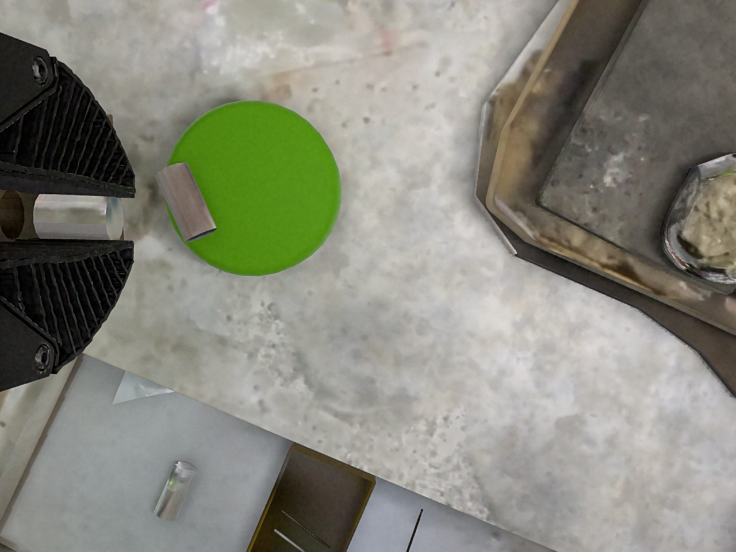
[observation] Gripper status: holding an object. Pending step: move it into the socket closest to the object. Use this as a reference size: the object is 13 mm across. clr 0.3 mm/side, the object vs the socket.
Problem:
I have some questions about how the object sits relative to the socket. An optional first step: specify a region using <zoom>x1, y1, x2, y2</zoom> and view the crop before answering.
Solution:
<zoom>0, 150, 160, 310</zoom>
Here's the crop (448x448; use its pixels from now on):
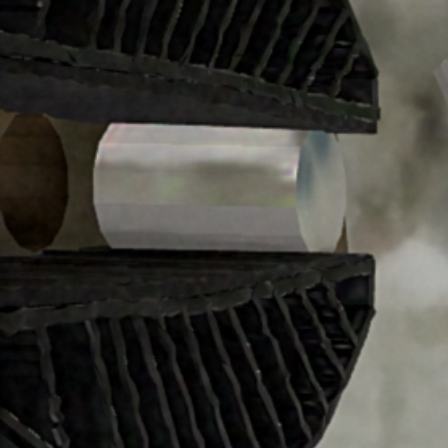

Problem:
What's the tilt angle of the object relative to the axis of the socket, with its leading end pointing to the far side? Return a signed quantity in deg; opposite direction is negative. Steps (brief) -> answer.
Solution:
Leading end at (122, 187)
10 mm back along its center line: (227, 189)
If it were straight, that would be at (227, 188)
The difference has a component of 0.0 px to the near side
At about 4.42 px/mm, that's 0.0 / 4.42 = 0.0 mm
Its tail end leans asin(0.0 / 10) = 0° that way
Answer: 0

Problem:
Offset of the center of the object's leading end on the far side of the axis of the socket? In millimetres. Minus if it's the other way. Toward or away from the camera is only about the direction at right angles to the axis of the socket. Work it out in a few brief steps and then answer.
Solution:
Leading end at (122, 187), socket at (33, 181)
Gap along the axis ≈ 9.6 mm
Pushed straight in, it lands at (20, 185)
Its miss has a component of 12.9 px to the near side
Scale that way ≈ 5.46 px/mm
Offset = 12.9 / 5.46 = 2.4 mm
Answer: -2.4

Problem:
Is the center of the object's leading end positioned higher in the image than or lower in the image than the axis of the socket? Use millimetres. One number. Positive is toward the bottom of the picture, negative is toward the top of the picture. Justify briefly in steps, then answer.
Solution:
Leading end at (122, 187), socket at (33, 181)
Gap along the axis ≈ 9.6 mm
Pushed straight in, it lands at (20, 185)
Its miss has a component of 4.8 px toward the bottom of the picture
Scale that way ≈ 10.57 px/mm
Offset = 4.8 / 10.57 = 0.5 mm
Answer: 0.5
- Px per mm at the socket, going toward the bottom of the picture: 10.5
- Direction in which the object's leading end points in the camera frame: [-1.00, -0.02, 0.01]
